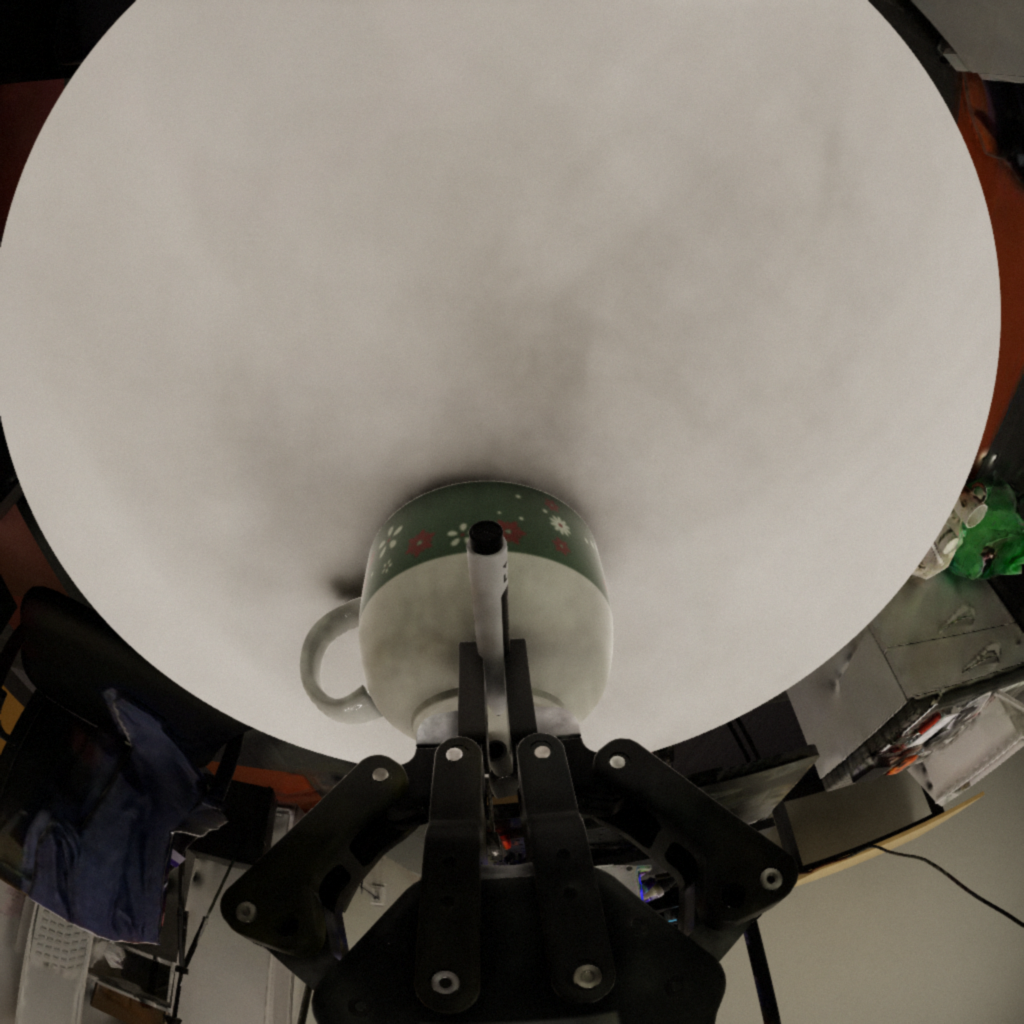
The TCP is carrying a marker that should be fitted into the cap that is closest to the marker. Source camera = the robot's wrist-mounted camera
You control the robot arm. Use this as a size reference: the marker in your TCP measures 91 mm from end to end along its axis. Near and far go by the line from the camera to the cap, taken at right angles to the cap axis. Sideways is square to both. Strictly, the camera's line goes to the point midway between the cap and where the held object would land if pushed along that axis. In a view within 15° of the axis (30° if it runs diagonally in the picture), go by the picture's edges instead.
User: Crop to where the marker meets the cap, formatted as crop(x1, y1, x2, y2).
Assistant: crop(440, 650, 580, 790)
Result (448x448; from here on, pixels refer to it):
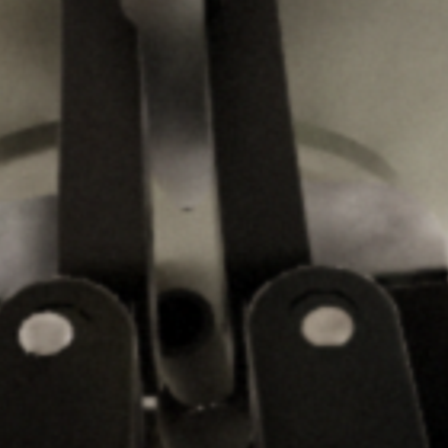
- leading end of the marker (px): [187, 209]
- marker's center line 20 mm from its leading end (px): [180, 122]
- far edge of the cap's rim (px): [165, 299]
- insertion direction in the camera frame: [0.18, 0.76, 0.62]
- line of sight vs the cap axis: 27°
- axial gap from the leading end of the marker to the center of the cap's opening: 0.0267 m
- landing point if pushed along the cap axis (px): [228, 303]
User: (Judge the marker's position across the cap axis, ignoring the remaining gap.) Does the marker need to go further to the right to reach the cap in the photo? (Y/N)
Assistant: N
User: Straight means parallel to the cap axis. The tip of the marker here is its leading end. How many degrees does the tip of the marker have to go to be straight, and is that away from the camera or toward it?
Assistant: 4°, toward the camera
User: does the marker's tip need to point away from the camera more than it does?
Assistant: no
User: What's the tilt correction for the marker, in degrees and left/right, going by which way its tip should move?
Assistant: 9° right
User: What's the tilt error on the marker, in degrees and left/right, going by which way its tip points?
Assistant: 9° left
